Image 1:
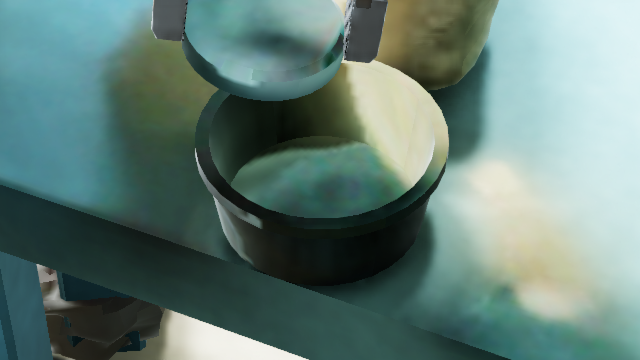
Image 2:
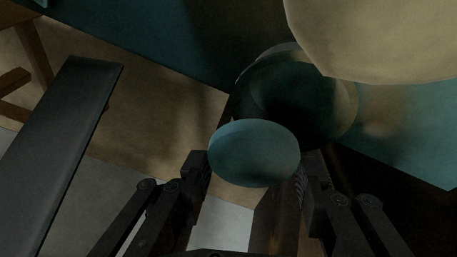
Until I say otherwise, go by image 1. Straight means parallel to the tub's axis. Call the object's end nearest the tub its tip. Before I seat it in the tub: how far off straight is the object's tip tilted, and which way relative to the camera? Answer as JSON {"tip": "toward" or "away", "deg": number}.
{"tip": "away", "deg": 3}

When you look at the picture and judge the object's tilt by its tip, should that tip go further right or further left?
The tip should go further right.

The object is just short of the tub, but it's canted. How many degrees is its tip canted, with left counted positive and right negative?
+7°

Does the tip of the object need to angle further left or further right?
Further right

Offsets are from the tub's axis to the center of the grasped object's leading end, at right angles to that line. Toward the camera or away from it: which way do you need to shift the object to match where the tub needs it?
Toward

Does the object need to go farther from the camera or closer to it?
Closer to the camera, by 1.0 mm.

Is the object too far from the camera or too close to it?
Too far from the camera, by 1.0 mm.

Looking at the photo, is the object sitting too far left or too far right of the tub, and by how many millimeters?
Too far left, 16.2 mm
